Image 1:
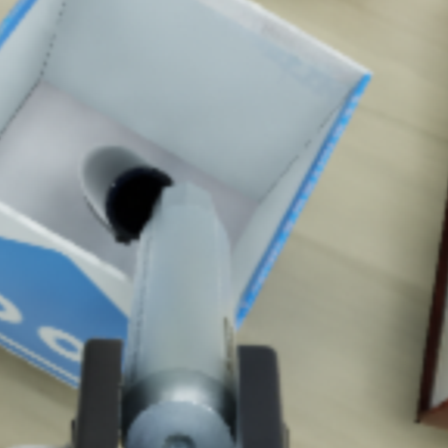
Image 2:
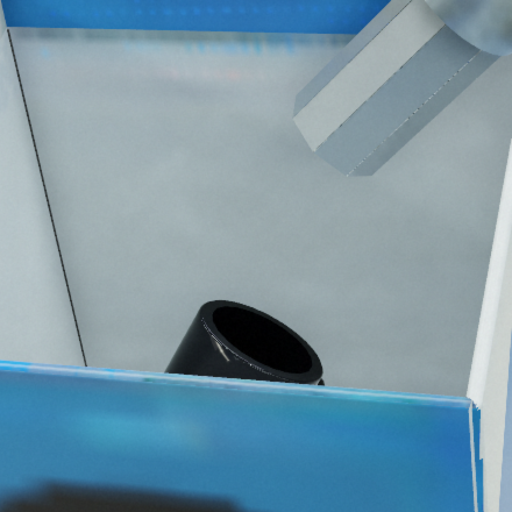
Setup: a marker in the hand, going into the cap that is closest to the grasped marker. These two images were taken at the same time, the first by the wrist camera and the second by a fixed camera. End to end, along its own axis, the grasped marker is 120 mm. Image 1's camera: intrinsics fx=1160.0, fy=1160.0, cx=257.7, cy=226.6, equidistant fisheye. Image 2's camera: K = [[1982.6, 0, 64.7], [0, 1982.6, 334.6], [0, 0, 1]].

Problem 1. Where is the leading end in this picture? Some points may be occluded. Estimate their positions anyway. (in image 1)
(184, 212)
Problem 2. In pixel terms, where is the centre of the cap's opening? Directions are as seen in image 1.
(142, 204)
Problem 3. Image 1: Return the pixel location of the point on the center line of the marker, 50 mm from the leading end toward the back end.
(181, 288)
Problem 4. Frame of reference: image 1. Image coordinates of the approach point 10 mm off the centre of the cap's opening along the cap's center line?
(152, 214)
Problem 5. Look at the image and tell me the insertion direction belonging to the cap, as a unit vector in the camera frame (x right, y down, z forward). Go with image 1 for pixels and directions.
[-0.36, -0.27, 0.89]
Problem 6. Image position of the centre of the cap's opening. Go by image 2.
(262, 339)
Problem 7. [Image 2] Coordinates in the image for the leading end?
(333, 135)
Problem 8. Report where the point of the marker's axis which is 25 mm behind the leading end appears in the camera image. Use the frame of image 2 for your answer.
(448, 24)
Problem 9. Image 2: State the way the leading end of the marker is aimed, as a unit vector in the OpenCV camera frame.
[-0.57, 0.56, 0.60]
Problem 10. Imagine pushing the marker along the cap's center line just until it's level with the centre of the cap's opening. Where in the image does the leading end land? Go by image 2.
(222, 329)
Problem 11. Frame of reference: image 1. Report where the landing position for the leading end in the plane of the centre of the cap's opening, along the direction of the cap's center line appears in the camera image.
(145, 178)
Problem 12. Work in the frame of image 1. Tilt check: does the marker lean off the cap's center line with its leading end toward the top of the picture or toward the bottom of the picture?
Up
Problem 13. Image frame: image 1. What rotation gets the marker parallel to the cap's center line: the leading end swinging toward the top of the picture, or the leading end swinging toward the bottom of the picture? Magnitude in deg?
Down, 3°
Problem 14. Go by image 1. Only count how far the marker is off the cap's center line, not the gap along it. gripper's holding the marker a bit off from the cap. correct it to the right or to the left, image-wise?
to the left
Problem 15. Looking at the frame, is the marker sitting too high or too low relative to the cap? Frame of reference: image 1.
Too high
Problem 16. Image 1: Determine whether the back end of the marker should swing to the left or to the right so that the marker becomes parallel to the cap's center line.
Right
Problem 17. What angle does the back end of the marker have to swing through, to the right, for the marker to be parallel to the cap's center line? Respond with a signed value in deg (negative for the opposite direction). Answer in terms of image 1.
19
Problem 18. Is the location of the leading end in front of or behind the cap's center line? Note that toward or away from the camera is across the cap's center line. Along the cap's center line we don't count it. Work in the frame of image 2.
In front
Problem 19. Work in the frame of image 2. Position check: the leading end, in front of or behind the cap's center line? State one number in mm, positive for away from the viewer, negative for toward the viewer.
-4
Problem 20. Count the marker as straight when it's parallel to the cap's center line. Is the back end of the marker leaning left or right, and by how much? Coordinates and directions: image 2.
Right, 15°
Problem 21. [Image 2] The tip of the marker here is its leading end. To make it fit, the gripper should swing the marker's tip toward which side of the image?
Right
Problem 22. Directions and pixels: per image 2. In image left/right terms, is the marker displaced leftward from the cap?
Yes
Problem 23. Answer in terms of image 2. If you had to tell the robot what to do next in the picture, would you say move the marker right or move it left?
I'd say move it right.
